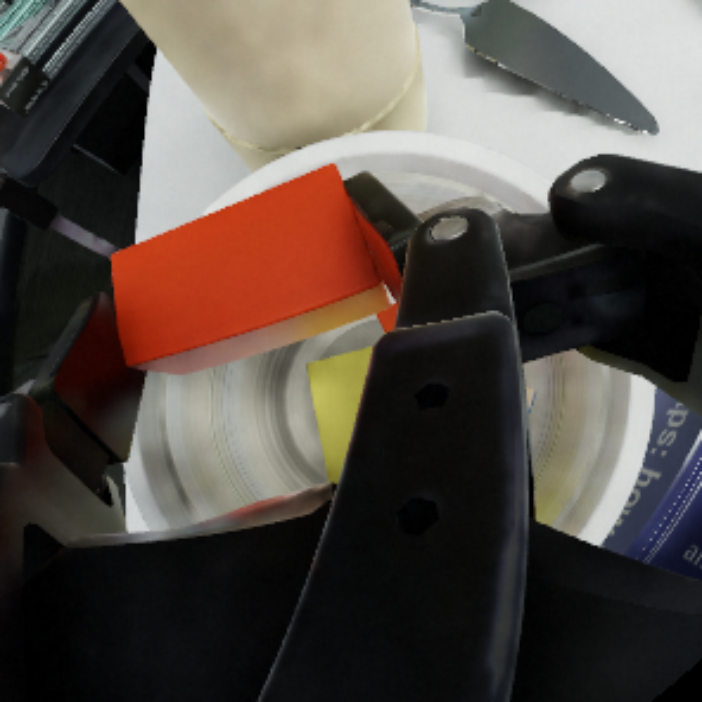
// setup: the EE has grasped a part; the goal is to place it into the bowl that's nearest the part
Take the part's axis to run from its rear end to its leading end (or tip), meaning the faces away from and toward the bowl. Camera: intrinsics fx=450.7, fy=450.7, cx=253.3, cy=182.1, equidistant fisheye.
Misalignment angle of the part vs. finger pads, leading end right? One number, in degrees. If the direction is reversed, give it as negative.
4
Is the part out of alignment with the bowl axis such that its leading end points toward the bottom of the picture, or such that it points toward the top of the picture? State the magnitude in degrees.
0 degrees
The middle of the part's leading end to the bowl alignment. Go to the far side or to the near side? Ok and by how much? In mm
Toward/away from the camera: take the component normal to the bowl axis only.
near side, 33.4 mm
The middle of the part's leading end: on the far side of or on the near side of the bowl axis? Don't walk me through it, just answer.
far side
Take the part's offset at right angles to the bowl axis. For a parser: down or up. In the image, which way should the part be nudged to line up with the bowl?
down
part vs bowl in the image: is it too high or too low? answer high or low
high
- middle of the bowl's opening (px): (367, 392)
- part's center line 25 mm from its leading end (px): (227, 269)
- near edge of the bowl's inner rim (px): (606, 488)
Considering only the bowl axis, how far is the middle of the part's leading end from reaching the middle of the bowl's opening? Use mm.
Can't tell exactly when looking along the axis: probably 1 to 14 mm. A look from the side would settle it.
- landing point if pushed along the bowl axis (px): (279, 303)
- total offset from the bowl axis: 35.2 mm
